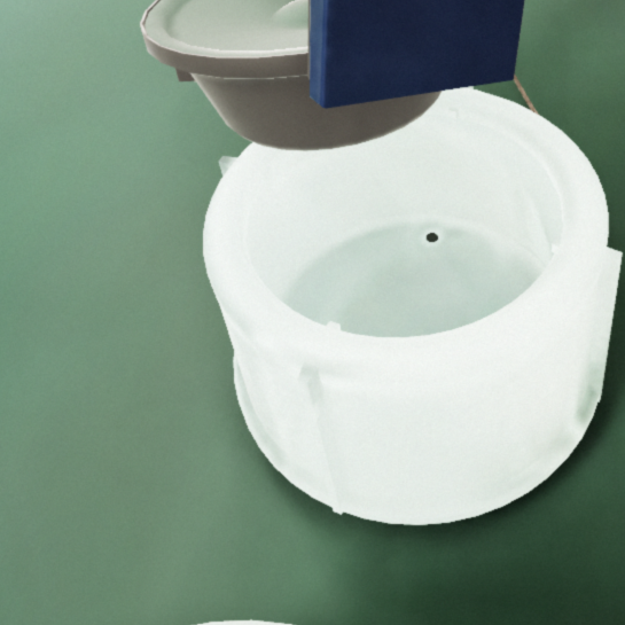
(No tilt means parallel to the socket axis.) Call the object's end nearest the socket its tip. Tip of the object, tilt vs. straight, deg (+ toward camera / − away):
12°

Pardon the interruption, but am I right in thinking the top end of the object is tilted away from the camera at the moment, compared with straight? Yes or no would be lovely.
Yes

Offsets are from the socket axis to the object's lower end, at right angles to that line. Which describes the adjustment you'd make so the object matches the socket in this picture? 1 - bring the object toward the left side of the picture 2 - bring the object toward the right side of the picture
2

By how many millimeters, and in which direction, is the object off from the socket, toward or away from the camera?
11.2 mm away from the camera

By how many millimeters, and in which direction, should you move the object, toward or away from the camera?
11.2 mm toward the camera

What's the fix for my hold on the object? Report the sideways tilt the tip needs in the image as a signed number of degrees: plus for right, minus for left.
-2°

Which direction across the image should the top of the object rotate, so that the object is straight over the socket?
Right
